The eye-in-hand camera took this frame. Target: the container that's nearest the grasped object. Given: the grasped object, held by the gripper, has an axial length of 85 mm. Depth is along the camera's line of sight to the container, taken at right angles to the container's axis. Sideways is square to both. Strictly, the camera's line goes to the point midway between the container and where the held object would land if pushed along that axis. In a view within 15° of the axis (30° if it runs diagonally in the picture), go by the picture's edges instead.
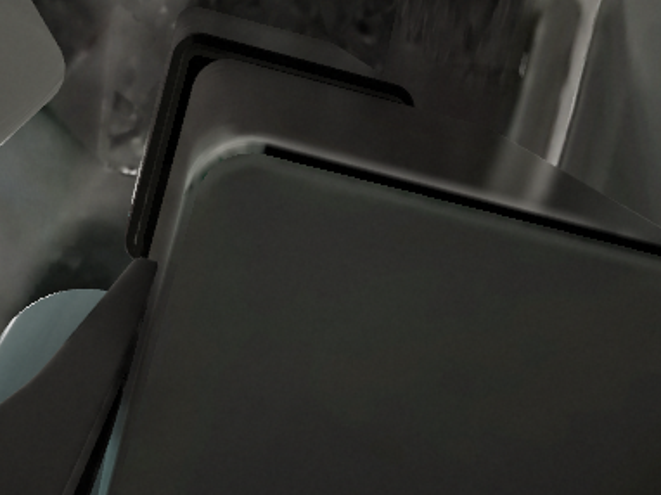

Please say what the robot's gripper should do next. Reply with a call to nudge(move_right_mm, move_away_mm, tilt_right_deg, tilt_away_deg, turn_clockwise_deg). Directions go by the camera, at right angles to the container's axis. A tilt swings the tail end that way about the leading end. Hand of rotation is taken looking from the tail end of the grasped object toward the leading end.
nudge(-5.0, -2.5, 1, 1, 1)
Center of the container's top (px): (271, 185)
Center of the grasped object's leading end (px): (317, 242)
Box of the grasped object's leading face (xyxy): [124, 50, 515, 415]
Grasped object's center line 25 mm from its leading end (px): (334, 284)
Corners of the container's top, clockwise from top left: (189, 43), (415, 105), (346, 316), (130, 263)
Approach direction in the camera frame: [-0.06, -0.22, 0.97]
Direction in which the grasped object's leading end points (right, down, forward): [-0.05, -0.21, 0.98]
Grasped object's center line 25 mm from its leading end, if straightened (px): (336, 285)
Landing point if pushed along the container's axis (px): (292, 186)
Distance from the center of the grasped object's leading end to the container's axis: 5.6 mm
